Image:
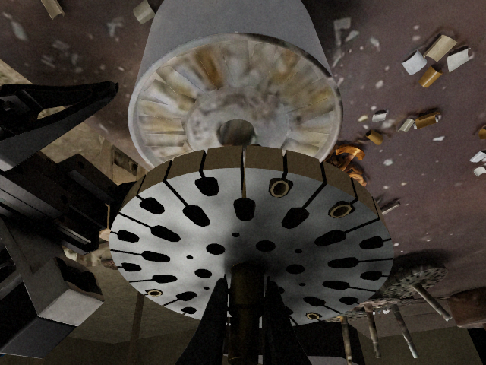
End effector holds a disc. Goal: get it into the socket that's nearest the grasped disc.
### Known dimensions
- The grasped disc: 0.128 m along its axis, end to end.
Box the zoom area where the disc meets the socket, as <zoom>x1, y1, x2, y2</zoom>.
<zoom>210, 90, 340, 220</zoom>
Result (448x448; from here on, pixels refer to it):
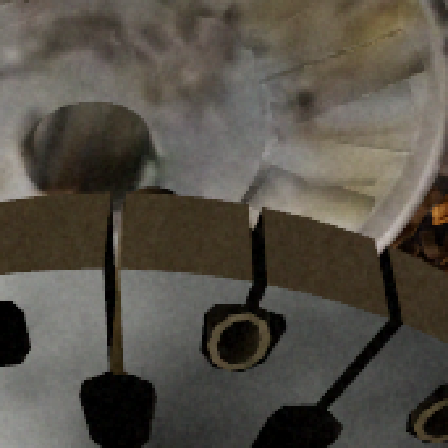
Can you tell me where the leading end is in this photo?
[153, 213]
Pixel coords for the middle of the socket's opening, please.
[92, 155]
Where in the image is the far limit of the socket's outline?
[97, 203]
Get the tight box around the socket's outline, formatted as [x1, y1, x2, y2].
[24, 103, 159, 203]
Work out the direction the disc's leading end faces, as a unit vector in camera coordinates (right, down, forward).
[0.06, -0.68, 0.73]
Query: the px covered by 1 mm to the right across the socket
5.4
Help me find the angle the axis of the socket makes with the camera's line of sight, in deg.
44
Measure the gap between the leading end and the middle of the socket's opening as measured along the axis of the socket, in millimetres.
2.2
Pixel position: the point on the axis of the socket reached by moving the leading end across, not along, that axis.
[92, 164]
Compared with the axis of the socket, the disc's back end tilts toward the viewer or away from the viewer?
Toward
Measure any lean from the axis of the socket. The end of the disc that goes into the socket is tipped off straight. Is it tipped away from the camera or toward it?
away
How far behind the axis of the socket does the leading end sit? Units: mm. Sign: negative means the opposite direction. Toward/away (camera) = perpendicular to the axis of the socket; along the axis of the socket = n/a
14.3
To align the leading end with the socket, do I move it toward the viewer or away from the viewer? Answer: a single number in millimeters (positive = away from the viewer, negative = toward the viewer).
-14.3
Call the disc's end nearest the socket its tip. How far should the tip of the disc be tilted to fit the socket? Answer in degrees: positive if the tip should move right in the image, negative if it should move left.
-6°
